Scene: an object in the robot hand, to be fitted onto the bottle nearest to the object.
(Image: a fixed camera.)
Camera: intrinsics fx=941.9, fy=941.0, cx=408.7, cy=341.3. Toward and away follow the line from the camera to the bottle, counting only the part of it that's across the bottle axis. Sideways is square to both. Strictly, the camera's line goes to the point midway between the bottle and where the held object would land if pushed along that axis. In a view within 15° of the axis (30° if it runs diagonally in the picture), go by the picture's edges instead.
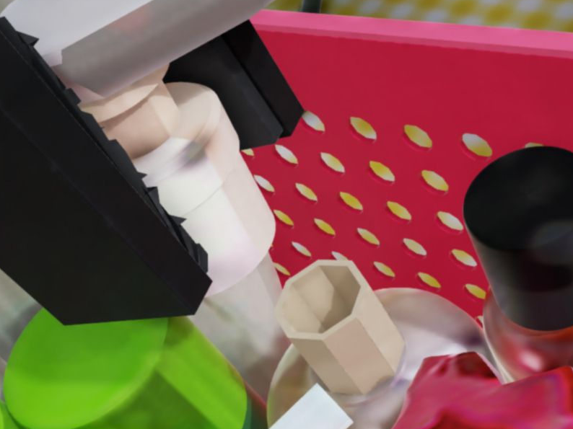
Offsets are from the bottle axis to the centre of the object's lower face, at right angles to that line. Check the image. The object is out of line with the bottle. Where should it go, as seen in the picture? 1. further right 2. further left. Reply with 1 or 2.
1

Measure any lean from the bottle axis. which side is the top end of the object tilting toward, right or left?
right

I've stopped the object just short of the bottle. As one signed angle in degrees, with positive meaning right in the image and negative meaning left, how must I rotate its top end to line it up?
-3°

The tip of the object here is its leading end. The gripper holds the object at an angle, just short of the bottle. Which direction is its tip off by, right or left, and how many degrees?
Left, 3 degrees

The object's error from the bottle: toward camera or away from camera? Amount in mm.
Toward camera, 1.0 mm.

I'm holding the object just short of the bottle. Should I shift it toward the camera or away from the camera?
I should shift it away from the camera.

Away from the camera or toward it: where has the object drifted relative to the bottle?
Toward it

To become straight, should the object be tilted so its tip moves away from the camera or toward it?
It should be tilted so its tip moves away from the camera.

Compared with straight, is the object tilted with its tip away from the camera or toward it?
It's tilted with its tip toward the camera.
